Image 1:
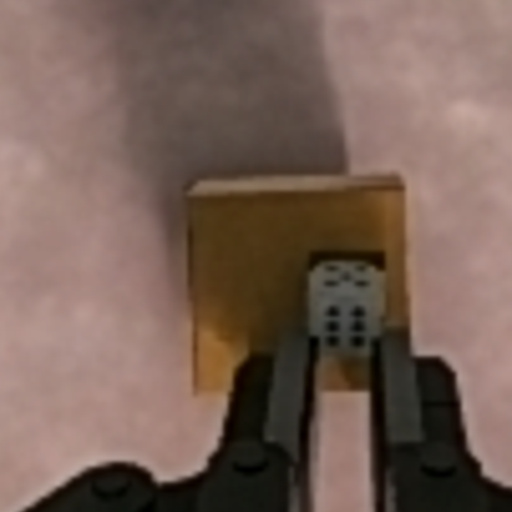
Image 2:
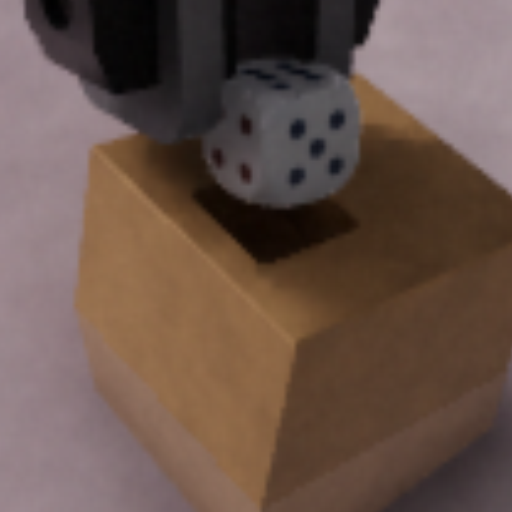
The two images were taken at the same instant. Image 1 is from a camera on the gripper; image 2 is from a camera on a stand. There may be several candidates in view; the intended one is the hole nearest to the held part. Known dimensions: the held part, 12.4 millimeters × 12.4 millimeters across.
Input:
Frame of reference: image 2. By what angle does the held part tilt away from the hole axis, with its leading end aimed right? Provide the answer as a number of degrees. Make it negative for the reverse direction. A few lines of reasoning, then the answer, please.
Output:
Leading end at (281, 184)
10 mm back along its center line: (282, 96)
If it were straight, that would be at (295, 107)
The difference has a component of 15.5 px left
At about 9.68 px/mm, that's 15.5 / 9.68 = 1.6 mm
Its back end leans asin(1.6 / 10) = 9° that way, so its leading end points right
Answer: +9

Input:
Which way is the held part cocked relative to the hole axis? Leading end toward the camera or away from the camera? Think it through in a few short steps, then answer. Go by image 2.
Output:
If it were straight, the held part would be seen about 54° from end-on
It's seen about 67° from end-on
Its back end leans 67 - 54 = 13° away from the camera, so its leading end points toward the camera
Answer: toward
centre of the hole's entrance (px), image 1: (346, 287)
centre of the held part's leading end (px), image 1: (346, 292)
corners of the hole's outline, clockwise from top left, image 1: (306, 251), (384, 248), (387, 324), (309, 326)
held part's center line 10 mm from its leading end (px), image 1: (345, 319)
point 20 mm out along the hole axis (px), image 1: (347, 311)
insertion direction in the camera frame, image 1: [0.02, -0.09, 1.00]
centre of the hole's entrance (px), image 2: (276, 210)
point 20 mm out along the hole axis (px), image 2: (306, 56)
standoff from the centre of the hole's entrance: 3.5 mm
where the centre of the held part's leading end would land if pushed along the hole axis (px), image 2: (276, 209)
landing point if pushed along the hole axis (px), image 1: (346, 288)
